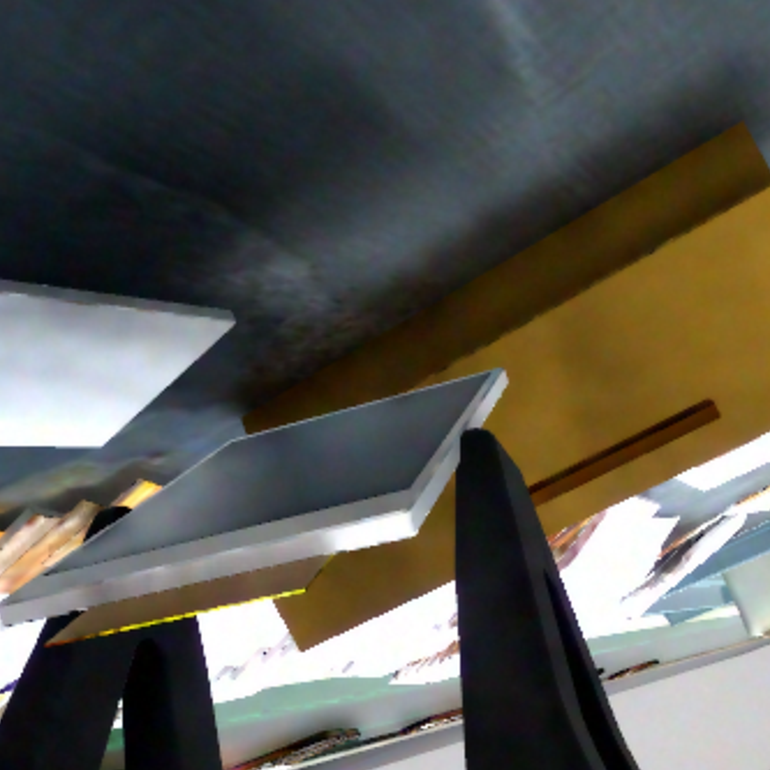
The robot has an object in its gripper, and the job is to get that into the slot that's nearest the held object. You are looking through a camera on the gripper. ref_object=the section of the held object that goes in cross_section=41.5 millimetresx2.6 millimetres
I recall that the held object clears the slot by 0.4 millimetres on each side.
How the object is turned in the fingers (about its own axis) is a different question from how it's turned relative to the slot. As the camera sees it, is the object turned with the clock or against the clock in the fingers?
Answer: against
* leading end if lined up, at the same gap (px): (564, 506)
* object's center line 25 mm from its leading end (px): (311, 465)
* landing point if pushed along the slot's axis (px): (409, 389)

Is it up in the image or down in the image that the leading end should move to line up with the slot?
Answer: down
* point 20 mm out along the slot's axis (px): (566, 503)

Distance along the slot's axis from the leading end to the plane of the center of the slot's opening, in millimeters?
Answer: Hard to tell from nearly end-on: roughly 7 to 24 mm. A side view would help.
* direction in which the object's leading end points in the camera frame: [0.22, -0.30, 0.93]

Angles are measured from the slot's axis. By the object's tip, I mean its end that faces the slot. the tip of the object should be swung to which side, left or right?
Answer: right

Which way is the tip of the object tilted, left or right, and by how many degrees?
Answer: Left, 5 degrees

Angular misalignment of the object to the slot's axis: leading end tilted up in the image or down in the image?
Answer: up

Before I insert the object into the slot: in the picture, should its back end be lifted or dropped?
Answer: Lifted

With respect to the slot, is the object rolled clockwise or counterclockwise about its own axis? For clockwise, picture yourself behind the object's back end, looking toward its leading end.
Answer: clockwise
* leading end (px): (363, 412)
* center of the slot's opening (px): (586, 470)
